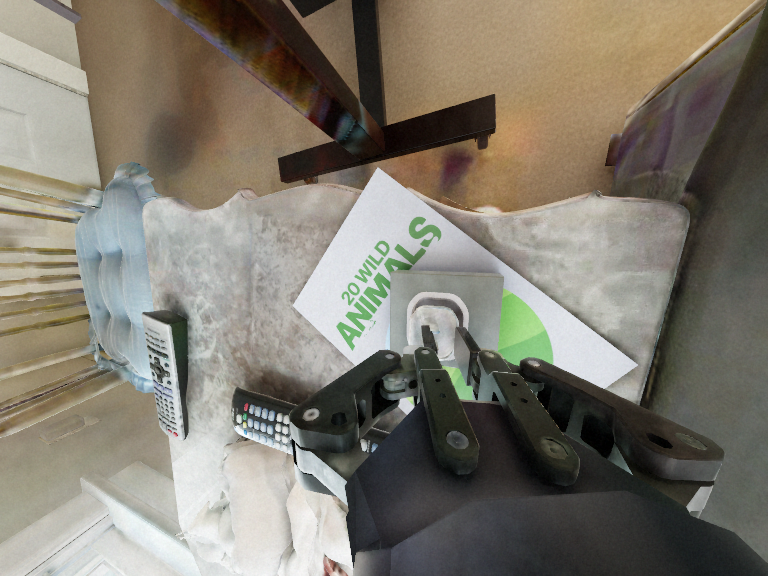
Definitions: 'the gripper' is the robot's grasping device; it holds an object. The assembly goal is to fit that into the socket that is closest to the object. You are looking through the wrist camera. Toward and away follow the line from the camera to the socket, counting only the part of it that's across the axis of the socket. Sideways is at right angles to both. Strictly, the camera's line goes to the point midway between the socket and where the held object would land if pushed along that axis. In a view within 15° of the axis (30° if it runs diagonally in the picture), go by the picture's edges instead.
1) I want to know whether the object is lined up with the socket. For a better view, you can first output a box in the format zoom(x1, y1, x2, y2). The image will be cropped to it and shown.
zoom(380, 280, 500, 400)
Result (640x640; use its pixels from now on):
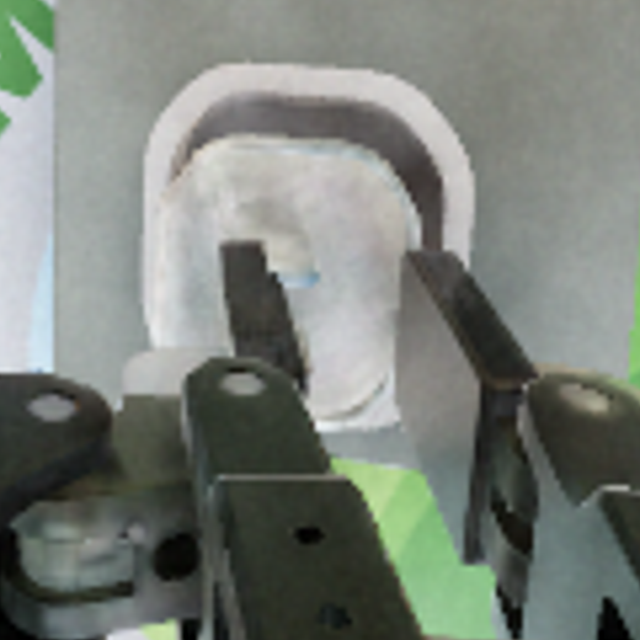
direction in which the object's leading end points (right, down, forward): [0.12, -0.19, 0.98]
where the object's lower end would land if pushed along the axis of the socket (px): [286, 268]
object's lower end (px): [281, 279]
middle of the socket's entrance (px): [299, 247]
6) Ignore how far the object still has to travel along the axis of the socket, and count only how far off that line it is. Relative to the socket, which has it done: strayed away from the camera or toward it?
away
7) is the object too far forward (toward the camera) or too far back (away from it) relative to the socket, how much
too far back, 4 mm
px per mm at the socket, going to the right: 7.6
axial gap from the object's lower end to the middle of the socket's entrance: 4 mm
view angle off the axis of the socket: 19°
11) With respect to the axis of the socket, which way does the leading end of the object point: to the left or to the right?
left
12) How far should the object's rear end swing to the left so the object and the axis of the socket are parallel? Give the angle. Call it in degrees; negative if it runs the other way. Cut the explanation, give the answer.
13
